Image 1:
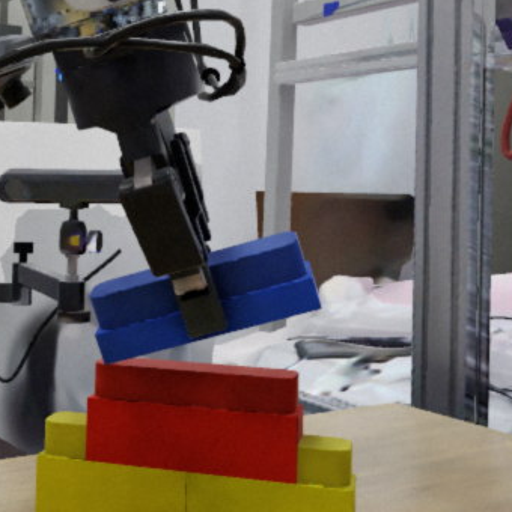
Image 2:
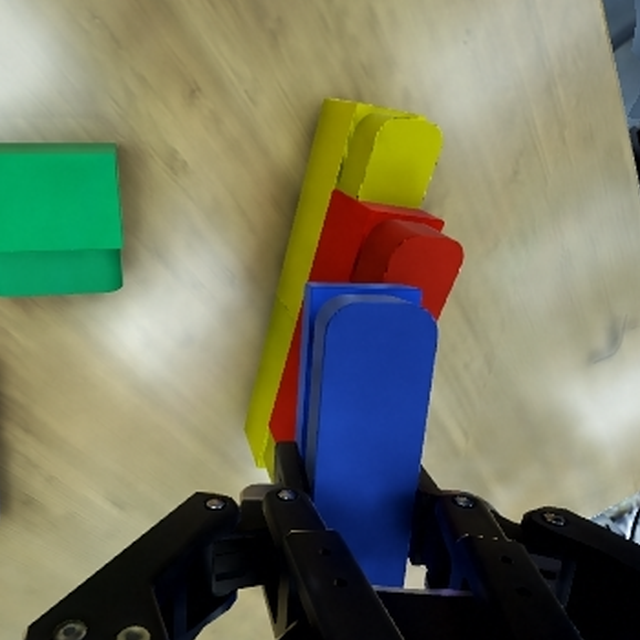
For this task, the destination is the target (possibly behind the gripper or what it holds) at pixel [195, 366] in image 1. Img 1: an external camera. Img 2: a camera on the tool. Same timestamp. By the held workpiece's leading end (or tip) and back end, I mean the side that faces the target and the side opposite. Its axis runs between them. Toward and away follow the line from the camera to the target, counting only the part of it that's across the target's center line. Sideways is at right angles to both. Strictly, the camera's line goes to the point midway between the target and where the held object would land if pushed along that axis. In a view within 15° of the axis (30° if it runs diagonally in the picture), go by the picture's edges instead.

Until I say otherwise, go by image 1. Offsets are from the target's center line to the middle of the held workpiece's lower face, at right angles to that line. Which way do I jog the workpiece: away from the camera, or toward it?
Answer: away
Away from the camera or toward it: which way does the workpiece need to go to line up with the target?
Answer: away
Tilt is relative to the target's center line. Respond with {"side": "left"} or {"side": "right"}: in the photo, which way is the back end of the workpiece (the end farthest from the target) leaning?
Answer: {"side": "left"}
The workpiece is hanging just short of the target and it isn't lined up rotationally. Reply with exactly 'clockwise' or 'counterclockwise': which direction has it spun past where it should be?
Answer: counterclockwise
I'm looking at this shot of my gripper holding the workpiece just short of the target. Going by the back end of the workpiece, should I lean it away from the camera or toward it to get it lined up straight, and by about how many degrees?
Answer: Away from the camera, 13°
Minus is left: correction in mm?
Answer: -9.3 mm
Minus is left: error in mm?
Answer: 9.3 mm
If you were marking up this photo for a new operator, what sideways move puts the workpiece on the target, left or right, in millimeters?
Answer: Left, 9.3 mm
